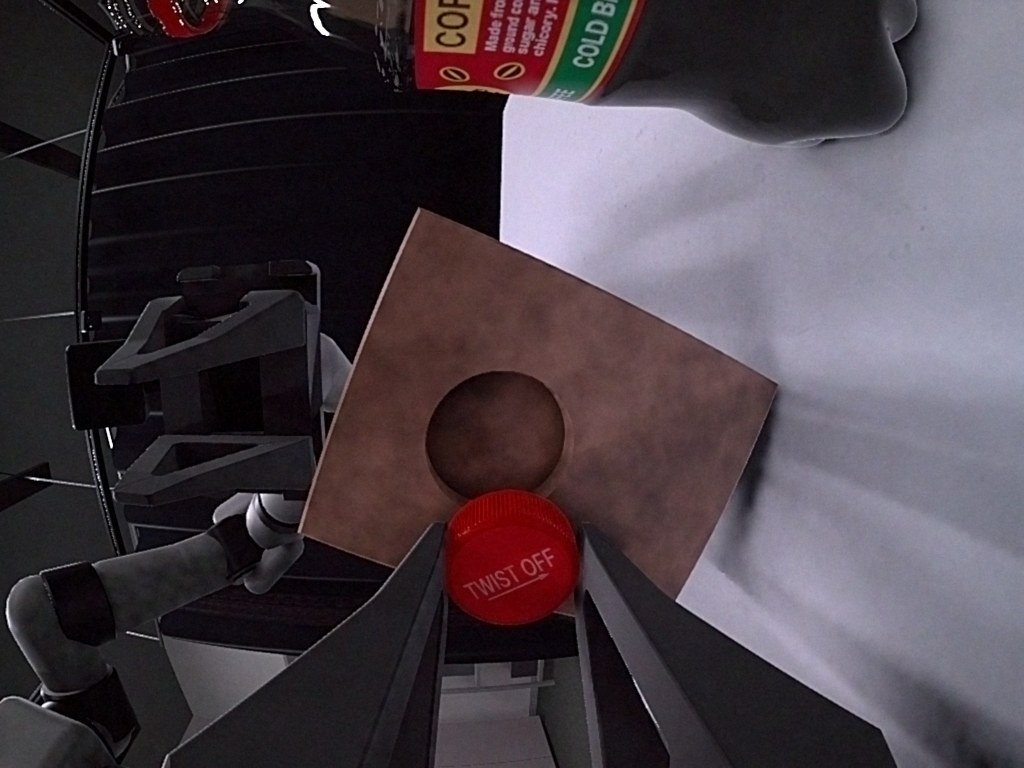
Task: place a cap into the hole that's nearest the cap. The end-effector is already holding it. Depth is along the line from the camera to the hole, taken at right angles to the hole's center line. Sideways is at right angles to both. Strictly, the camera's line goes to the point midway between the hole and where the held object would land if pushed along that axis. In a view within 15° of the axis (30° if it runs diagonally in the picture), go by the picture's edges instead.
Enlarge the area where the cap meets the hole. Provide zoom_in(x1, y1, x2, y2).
zoom_in(260, 320, 700, 760)
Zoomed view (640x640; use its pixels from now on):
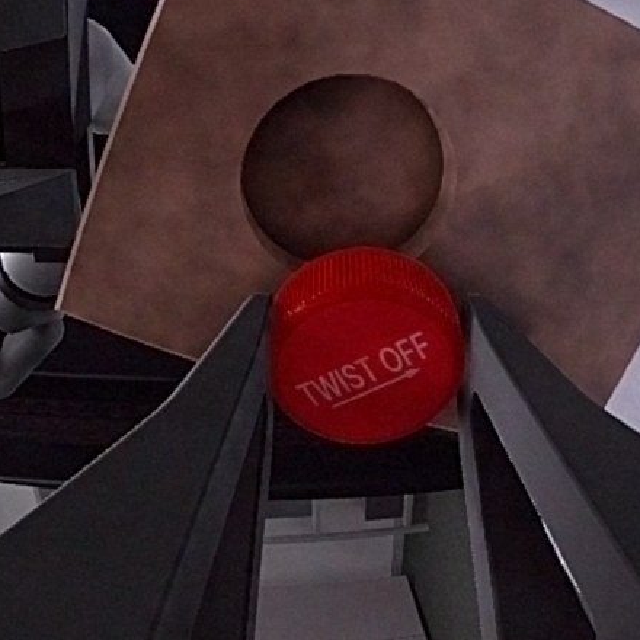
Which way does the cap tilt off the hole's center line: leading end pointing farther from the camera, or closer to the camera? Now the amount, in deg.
closer, 1°
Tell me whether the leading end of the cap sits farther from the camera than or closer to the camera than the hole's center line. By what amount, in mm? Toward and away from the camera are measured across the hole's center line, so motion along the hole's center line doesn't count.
farther, 22.1 mm
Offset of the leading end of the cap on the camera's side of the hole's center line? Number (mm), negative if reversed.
-22.1
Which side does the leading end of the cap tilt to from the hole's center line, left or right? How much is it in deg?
right, 8°
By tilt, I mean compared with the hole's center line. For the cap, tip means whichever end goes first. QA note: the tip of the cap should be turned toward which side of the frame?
Left
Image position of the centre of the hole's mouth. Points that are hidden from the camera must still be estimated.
[350, 183]
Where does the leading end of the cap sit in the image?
[362, 329]
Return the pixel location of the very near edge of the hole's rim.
[310, 81]
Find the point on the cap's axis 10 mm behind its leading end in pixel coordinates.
[364, 364]
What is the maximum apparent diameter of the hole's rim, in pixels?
218 px
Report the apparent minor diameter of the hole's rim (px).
207 px
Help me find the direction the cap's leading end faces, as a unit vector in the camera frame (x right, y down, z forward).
[-0.04, -0.21, 0.98]
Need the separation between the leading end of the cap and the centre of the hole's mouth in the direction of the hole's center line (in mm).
4.7 mm
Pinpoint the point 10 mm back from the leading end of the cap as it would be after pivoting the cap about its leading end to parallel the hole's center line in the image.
[373, 360]
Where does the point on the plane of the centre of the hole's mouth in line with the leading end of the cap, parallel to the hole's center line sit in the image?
[358, 316]
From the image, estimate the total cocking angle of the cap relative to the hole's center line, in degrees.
8°
